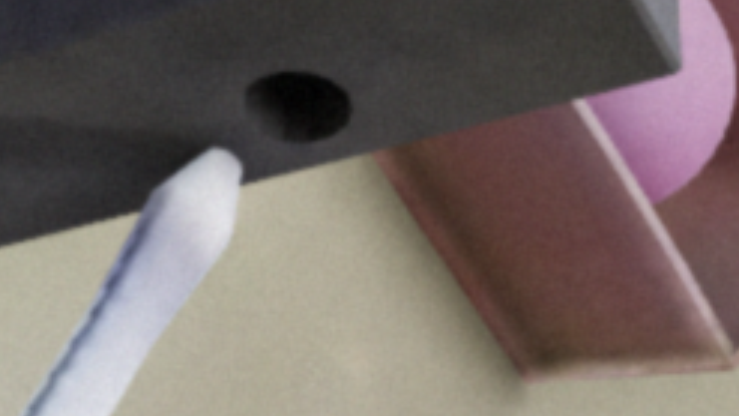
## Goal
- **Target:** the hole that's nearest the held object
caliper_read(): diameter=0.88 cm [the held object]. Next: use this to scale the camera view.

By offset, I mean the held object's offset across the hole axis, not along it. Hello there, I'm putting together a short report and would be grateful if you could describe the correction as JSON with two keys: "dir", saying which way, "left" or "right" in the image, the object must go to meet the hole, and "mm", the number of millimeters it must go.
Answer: {"dir": "right", "mm": 6.5}
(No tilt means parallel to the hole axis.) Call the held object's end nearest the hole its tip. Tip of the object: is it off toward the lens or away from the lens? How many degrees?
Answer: Away from the lens, 6°
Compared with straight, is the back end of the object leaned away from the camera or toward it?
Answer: Toward the camera
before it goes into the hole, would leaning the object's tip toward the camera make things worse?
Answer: no
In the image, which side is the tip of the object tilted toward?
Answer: Right
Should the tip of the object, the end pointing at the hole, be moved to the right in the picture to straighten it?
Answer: No
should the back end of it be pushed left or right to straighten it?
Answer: right
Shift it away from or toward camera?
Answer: Toward
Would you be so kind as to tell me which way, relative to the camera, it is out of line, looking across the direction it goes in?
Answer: Away from the camera
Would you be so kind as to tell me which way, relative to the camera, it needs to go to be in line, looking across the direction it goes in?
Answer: Toward the camera
